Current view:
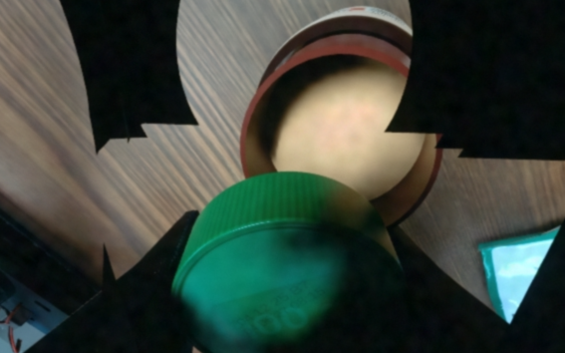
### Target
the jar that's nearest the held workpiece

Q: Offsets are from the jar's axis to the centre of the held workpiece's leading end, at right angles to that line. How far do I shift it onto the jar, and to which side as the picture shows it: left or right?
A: 4.8 mm to the right
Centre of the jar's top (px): [333, 164]
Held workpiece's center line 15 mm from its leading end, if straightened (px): [278, 296]
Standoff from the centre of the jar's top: 12.6 mm
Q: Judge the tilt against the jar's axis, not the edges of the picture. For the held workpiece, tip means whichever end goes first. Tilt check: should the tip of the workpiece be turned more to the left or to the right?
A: right
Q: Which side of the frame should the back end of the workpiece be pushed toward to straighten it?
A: Left
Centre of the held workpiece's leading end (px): [288, 264]
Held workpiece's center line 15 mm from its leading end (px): [289, 296]
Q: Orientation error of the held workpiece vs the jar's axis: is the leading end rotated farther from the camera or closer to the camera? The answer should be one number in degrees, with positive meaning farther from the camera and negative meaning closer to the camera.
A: +4
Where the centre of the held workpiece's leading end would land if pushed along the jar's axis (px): [295, 242]
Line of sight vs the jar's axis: 25°
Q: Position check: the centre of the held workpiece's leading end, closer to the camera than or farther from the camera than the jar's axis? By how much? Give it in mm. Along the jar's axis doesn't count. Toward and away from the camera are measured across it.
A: 33.0 mm farther
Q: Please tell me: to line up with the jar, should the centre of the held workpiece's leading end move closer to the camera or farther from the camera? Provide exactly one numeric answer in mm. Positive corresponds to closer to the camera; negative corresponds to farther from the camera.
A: +33.0
